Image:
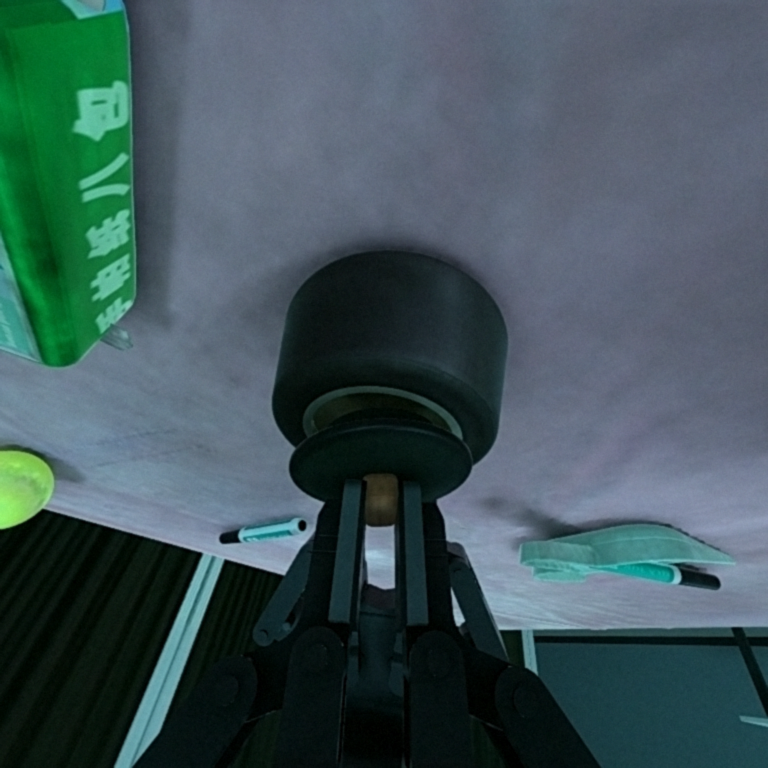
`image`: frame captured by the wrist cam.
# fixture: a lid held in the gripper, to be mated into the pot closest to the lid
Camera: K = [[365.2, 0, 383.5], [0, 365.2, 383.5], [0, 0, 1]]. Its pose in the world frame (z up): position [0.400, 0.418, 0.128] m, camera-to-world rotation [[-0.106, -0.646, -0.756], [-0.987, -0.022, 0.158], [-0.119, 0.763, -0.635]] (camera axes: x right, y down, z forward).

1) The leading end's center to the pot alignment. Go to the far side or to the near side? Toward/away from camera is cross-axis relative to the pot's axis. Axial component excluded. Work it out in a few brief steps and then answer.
Leading end at (380, 441), pot at (381, 437)
Gap along the axis ≈ 5.5 mm
Pushed straight in, it lands at (382, 428)
Its miss has a component of 8.7 px to the near side
Scale that way ≈ 1.42 px/mm
Offset = 8.7 / 1.42 = 6.1 mm
Answer: Far side
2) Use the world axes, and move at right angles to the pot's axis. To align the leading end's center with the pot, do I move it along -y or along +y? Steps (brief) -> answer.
Move right ≈ 0.1 mm, along [-0.19, -0.98, 0.00]
Move to the far side ≈ 6.1 mm, along [-0.98, 0.19, 0.00]
y: 0.1 × -0.98 + 6.1 × 0.19 = 1.1 mm
Answer: +y
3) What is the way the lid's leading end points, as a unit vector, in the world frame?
[0.01, 0.15, -0.99]
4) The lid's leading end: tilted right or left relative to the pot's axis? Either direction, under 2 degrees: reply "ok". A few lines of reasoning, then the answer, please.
Leading end at (380, 441)
20 mm back along its center line: (382, 495)
If it were straight, that would be at (372, 495)
The difference has a component of 9.4 px right
At about 3.1 px/mm, that's 9.4 / 3.1 = 3.0 mm
Its back end leans asin(3.0 / 20) = 9° that way, so its leading end points left
Answer: Left
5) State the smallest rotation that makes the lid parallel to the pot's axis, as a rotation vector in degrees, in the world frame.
[-9, 1, 0]
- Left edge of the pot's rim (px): (310, 427)
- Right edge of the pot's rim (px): (451, 447)
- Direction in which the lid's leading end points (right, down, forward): [-0.03, -0.77, 0.64]
